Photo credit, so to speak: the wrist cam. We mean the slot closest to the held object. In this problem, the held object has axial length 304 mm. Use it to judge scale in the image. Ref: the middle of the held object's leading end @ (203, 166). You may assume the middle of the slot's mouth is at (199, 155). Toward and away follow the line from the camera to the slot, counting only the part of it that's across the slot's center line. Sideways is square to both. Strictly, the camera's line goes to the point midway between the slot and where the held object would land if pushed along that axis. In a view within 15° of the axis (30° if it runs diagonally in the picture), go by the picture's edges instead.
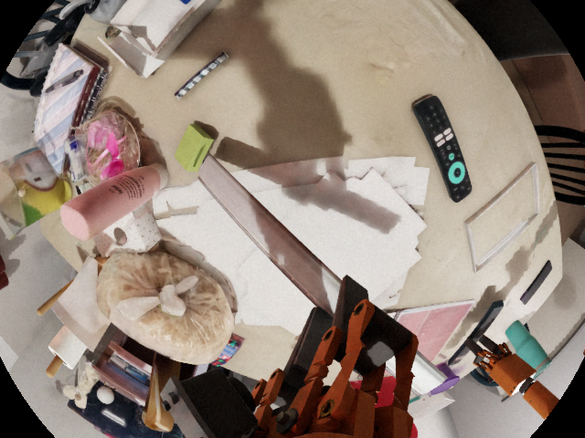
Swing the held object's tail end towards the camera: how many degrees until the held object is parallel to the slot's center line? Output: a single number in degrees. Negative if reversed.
-2
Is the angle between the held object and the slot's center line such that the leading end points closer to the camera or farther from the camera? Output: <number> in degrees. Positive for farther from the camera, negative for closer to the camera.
2
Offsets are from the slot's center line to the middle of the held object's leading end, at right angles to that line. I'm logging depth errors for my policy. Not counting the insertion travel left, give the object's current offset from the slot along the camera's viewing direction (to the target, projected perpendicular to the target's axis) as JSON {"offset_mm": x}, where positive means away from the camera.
{"offset_mm": -11.2}
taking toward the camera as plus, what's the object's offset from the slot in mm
+11.2 mm
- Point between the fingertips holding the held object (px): (338, 302)
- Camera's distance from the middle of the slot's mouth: 27.5 cm
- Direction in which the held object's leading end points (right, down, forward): [-0.69, -0.64, 0.33]
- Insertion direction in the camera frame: [-0.70, -0.64, 0.30]
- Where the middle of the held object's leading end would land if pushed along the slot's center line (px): (191, 153)
